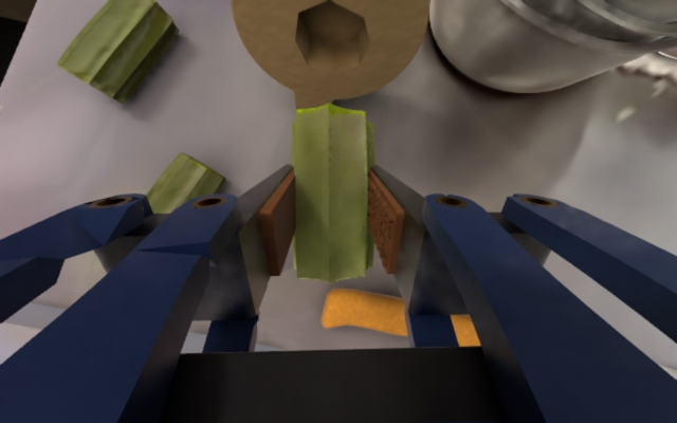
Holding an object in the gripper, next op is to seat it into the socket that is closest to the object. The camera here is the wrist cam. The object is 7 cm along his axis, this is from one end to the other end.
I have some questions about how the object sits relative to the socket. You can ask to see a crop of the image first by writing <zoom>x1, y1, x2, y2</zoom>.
<zoom>170, 0, 570, 400</zoom>
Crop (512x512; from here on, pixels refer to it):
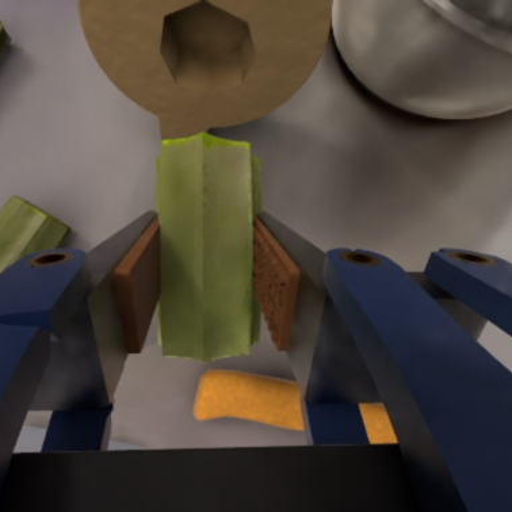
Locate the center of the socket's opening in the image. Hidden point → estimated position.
[206, 56]
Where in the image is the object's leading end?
[206, 156]
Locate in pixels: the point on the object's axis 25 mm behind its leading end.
[206, 224]
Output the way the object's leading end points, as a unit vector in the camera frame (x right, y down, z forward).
[0.00, -1.00, -0.02]
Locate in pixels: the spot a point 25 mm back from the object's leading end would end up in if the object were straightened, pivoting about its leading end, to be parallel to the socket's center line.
[204, 222]
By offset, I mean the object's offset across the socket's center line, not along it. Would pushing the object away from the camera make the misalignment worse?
No
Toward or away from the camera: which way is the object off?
Toward the camera
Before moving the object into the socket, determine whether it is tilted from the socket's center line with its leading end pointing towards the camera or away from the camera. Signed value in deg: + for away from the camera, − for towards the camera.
-6
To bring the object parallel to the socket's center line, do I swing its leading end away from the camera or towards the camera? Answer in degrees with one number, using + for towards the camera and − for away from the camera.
-6
